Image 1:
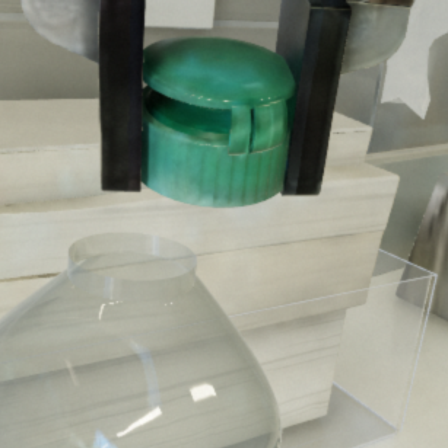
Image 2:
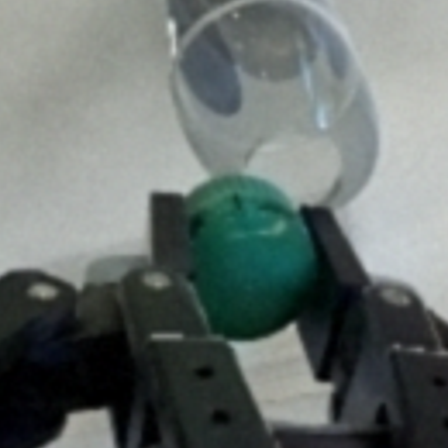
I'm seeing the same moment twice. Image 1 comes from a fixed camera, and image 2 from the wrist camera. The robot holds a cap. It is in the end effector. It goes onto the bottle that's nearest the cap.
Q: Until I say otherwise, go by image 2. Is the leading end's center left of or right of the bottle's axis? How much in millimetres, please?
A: 15 mm left
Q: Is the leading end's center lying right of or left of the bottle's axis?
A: left
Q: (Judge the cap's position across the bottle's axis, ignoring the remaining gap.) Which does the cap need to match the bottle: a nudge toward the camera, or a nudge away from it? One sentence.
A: It needs a nudge toward the camera.
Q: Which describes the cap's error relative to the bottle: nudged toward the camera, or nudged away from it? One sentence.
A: It's nudged away from the camera.
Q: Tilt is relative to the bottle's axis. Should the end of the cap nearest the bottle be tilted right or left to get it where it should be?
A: right
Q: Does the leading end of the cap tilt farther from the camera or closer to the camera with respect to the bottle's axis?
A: farther
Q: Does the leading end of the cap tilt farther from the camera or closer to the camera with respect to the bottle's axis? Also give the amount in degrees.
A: 11.1 degrees farther
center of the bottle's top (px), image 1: [132, 275]
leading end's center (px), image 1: [211, 167]
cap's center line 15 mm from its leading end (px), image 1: [217, 94]
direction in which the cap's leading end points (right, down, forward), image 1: [-0.17, 0.79, 0.58]
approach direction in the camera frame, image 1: [-0.17, 0.91, 0.39]
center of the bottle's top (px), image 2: [291, 168]
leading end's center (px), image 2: [234, 237]
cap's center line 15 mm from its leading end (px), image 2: [244, 267]
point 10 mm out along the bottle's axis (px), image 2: [296, 191]
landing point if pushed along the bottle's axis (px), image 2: [229, 188]
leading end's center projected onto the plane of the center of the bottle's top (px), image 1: [201, 263]
